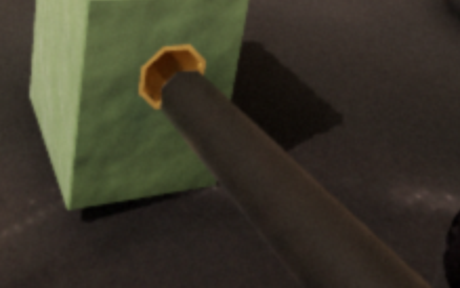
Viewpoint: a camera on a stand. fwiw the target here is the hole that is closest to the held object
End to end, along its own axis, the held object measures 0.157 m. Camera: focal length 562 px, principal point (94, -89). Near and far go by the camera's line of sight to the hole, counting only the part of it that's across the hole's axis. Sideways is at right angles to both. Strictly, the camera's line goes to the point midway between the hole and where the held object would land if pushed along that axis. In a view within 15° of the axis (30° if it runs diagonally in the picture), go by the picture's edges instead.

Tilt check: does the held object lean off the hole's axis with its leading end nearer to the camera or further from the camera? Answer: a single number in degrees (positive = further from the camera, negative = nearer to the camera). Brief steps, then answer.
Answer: If it were straight, the held object would be seen about 44° from end-on
It's seen about 35° from end-on
Its rear end leans 44 - 35 = 9° nearer to the camera, so its leading end points further from the camera
Final answer: 9

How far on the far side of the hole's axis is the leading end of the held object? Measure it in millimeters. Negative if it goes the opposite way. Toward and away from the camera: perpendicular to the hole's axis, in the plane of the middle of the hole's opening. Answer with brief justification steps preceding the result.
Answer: Leading end at (183, 93), hole at (172, 77)
Gap along the axis ≈ 3.4 mm
Pushed straight in, it lands at (177, 86)
Its miss has a component of 10.5 px further from the camera
Scale that way ≈ 2.95 px/mm
Offset = 10.5 / 2.95 = 3.6 mm
Final answer: 3.6
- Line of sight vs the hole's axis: 42°
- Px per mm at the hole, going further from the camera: 3.0
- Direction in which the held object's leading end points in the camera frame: [-0.27, -0.14, 0.95]
